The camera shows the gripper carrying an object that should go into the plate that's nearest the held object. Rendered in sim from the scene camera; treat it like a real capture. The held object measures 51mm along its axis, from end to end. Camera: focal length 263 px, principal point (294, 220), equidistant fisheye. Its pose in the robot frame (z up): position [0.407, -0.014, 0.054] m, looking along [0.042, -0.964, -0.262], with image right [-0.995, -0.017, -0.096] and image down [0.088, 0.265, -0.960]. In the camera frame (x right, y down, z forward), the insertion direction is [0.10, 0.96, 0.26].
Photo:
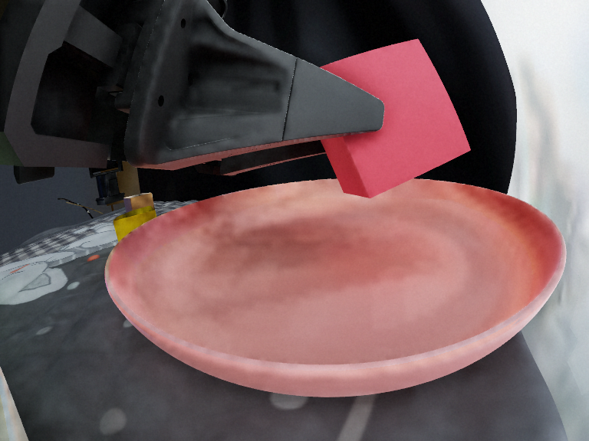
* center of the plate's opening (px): (332, 203)
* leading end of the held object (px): (400, 174)
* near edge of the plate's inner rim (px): (244, 356)
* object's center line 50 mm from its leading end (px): (354, 76)
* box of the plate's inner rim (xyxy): [109, 177, 561, 363]
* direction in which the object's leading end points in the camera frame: [0.42, 0.90, 0.13]
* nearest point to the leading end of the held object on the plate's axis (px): (330, 177)
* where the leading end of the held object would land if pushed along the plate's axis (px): (401, 200)
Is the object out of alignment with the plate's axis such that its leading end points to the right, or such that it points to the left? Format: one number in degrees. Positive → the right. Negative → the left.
+20.6
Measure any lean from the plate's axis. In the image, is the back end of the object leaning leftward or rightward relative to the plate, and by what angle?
Leftward, 20.6°
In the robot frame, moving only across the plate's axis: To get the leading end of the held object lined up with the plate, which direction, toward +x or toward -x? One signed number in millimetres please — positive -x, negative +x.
-32.2
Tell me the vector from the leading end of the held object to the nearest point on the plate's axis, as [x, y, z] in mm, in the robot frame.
[32.2, -6.2, 0.0]
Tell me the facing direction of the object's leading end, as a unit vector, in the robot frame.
[-0.34, 0.10, -0.94]
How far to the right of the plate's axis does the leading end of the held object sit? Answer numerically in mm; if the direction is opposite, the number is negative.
+32.7
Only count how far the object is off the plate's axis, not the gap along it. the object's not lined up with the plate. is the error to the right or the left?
to the right
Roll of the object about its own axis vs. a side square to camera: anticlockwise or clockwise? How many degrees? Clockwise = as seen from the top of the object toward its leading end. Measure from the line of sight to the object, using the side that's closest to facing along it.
anticlockwise, 22.2°
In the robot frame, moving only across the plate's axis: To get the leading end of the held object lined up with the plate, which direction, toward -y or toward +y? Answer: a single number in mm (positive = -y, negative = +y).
+6.2
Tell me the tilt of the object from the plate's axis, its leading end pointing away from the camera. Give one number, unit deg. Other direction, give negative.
-1.1
